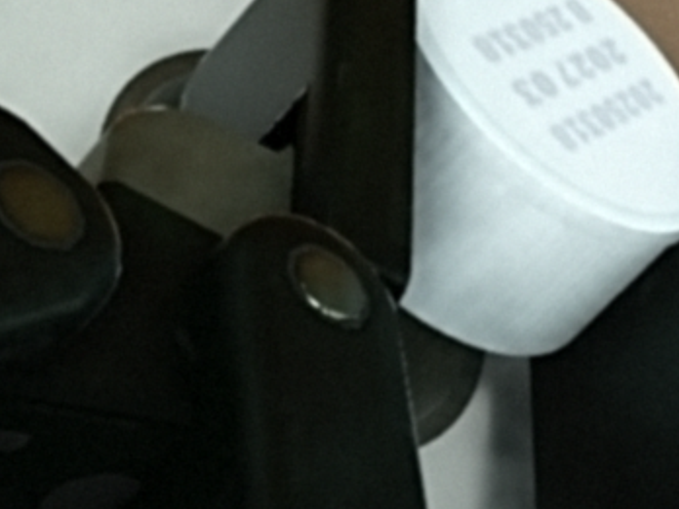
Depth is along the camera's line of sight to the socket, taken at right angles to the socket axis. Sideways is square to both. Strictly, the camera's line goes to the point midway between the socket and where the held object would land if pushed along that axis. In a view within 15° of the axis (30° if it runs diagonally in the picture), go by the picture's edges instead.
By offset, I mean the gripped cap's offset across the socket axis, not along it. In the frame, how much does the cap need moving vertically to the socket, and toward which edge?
4.2 mm, toward the top edge

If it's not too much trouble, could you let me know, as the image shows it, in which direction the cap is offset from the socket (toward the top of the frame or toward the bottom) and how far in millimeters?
Toward the bottom of the frame, 4.2 mm

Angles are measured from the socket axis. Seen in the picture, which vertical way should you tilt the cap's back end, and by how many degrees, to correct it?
Down, 5°

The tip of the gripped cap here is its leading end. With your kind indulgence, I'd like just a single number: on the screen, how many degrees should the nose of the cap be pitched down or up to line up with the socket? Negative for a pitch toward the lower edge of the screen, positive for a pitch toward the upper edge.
+5°

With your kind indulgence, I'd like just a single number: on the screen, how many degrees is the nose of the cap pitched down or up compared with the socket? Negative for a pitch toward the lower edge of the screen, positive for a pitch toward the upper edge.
-5°

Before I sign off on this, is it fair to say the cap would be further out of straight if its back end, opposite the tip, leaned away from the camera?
Yes

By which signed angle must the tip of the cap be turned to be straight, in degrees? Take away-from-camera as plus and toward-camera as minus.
+6°

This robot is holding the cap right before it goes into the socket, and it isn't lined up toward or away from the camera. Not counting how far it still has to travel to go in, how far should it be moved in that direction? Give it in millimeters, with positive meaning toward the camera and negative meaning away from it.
+5.5 mm

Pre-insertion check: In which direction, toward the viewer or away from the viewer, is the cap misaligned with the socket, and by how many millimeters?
Away from the viewer, 5.5 mm
